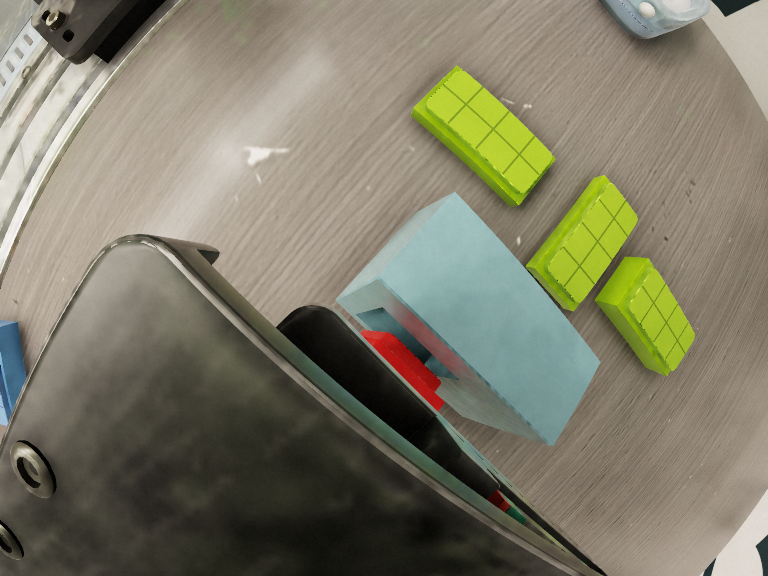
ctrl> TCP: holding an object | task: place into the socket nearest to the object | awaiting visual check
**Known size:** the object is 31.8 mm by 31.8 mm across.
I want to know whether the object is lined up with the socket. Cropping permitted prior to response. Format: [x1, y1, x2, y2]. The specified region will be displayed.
[290, 230, 500, 440]
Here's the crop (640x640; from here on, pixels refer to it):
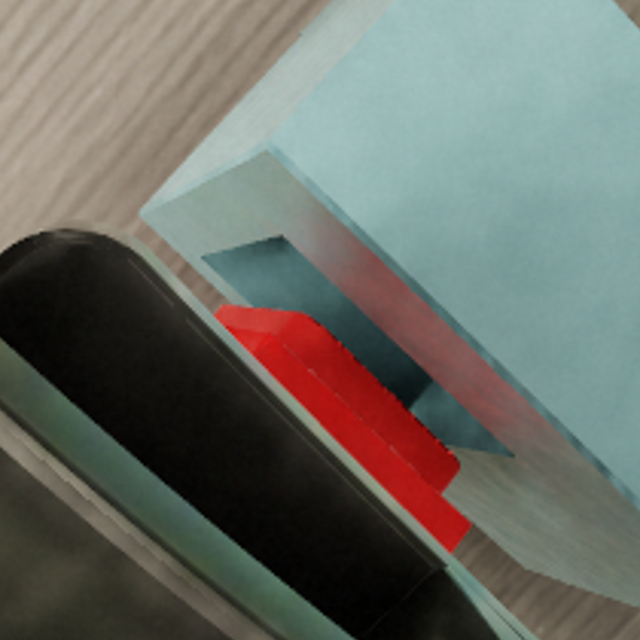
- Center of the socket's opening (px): [344, 349]
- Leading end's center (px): [338, 382]
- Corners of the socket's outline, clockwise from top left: [199, 256], [281, 234], [518, 458], [390, 433]
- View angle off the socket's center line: 77.2 degrees
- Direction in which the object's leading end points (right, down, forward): [0.62, -0.71, 0.33]
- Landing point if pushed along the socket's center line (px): [354, 363]
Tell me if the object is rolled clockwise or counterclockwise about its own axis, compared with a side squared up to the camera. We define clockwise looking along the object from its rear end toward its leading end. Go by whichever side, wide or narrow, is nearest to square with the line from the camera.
Clockwise
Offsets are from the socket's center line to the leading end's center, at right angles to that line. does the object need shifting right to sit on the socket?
no
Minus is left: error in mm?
2 mm
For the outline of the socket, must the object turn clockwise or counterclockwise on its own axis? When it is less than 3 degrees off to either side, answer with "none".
Counterclockwise
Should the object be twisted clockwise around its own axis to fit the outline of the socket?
No
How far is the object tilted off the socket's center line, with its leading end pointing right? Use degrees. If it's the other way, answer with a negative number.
-0.7
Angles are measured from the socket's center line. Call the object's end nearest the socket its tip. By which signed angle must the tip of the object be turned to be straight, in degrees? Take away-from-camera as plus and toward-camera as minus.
-1.7°
